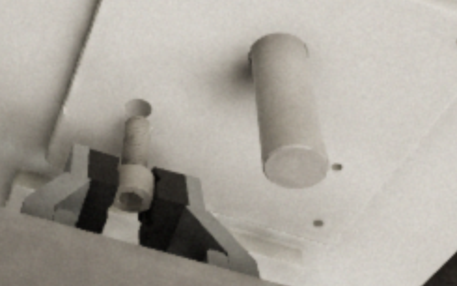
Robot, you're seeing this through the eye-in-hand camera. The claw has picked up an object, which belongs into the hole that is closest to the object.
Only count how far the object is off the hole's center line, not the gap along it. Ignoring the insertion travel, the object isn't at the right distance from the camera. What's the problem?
It's too far from the camera.
